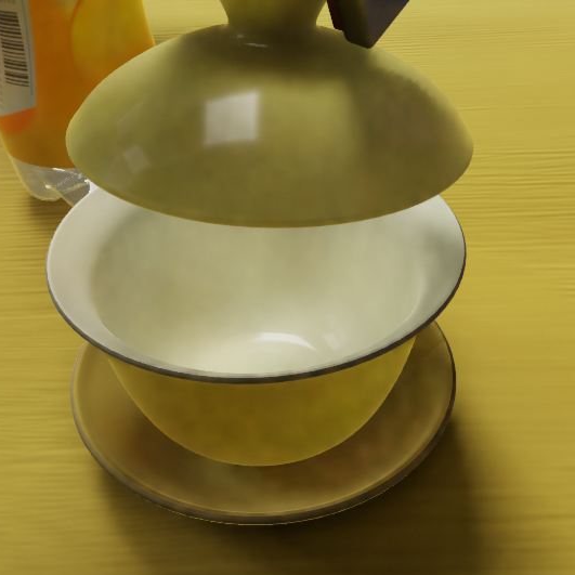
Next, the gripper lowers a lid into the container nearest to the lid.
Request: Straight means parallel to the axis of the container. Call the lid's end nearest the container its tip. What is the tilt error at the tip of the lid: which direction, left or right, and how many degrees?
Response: Left, 3.4°

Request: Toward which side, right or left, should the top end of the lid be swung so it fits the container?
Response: left

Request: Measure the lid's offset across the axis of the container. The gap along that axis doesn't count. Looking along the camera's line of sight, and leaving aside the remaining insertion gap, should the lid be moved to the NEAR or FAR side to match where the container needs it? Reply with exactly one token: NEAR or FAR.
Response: FAR

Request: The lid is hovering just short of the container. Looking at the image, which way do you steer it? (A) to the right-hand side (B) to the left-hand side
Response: B

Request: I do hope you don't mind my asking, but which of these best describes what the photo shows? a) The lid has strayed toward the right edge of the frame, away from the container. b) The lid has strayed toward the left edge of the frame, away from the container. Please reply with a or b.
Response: a

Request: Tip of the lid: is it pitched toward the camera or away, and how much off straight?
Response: Toward, 3.7°
